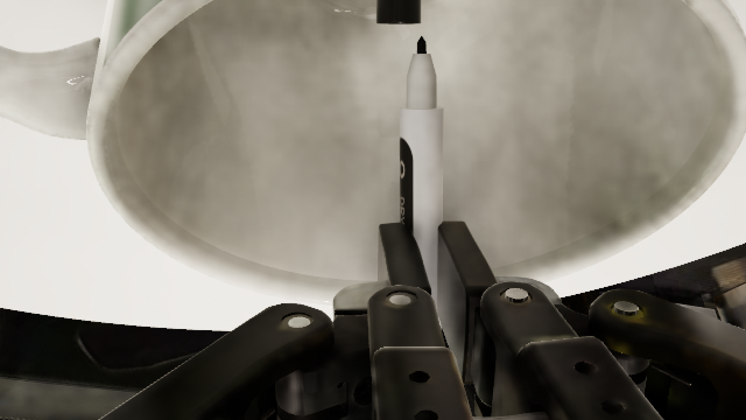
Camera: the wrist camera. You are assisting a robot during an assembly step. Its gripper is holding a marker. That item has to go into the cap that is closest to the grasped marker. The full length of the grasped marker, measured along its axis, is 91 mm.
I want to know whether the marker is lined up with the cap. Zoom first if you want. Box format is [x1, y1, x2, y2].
[330, 0, 530, 200]
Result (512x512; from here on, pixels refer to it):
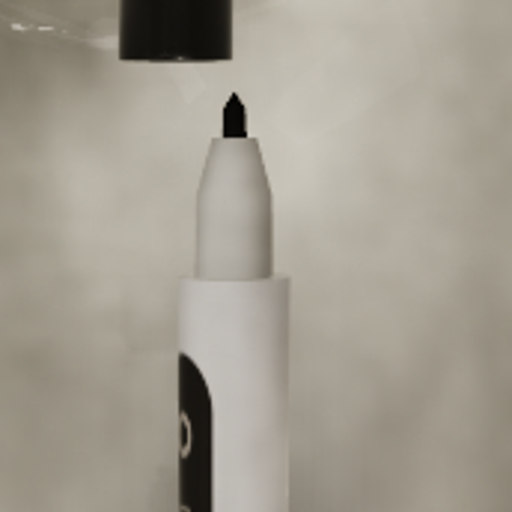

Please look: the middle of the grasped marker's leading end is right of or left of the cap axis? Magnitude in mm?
Right, 5 mm

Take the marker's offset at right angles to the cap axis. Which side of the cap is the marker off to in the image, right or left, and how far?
Right, 5 mm

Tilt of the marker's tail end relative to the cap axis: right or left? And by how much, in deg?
Right, 1°
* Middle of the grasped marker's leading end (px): x=234, y=90
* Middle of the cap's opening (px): x=175, y=61
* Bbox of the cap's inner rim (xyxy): [133, 61, 217, 62]
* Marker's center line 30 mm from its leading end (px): x=233, y=432
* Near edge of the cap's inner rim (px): x=174, y=61
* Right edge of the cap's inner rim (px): x=217, y=61
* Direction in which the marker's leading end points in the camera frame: [-0.01, -0.98, -0.22]
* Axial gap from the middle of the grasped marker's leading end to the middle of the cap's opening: 2 mm
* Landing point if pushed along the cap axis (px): x=234, y=60
